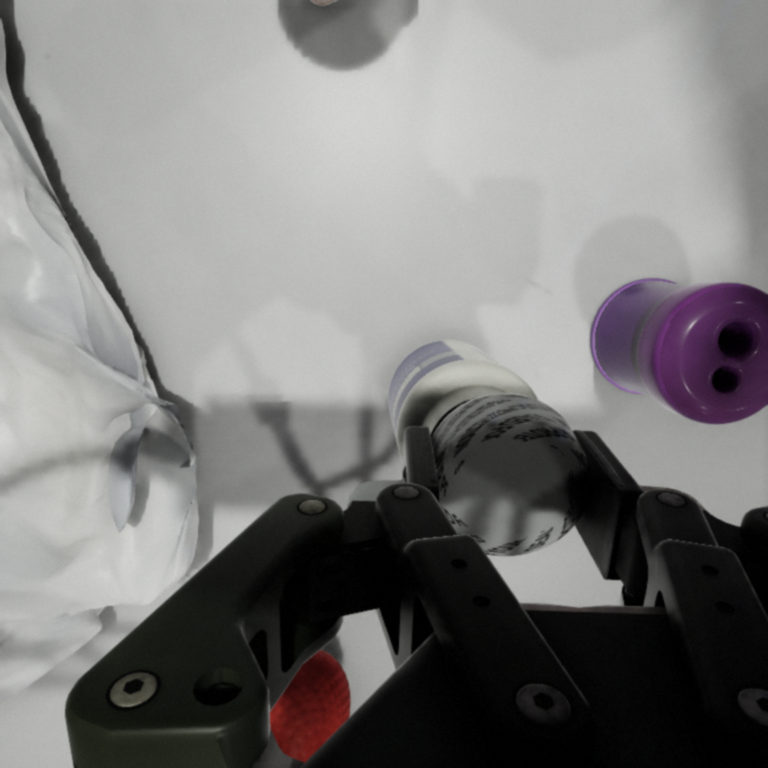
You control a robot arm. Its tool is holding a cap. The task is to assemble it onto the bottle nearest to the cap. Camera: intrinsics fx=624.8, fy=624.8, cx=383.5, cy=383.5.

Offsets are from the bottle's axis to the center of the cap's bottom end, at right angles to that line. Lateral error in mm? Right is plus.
2.2 mm

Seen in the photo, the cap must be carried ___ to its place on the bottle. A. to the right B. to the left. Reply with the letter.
B

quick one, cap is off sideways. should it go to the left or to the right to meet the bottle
to the left

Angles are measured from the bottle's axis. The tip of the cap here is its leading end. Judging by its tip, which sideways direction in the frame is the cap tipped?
Right

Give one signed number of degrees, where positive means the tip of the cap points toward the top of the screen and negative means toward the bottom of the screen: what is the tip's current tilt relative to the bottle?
13

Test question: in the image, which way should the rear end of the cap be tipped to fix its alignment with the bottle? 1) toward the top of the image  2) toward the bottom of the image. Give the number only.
1

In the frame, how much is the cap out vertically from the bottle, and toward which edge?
1.3 mm, toward the top edge
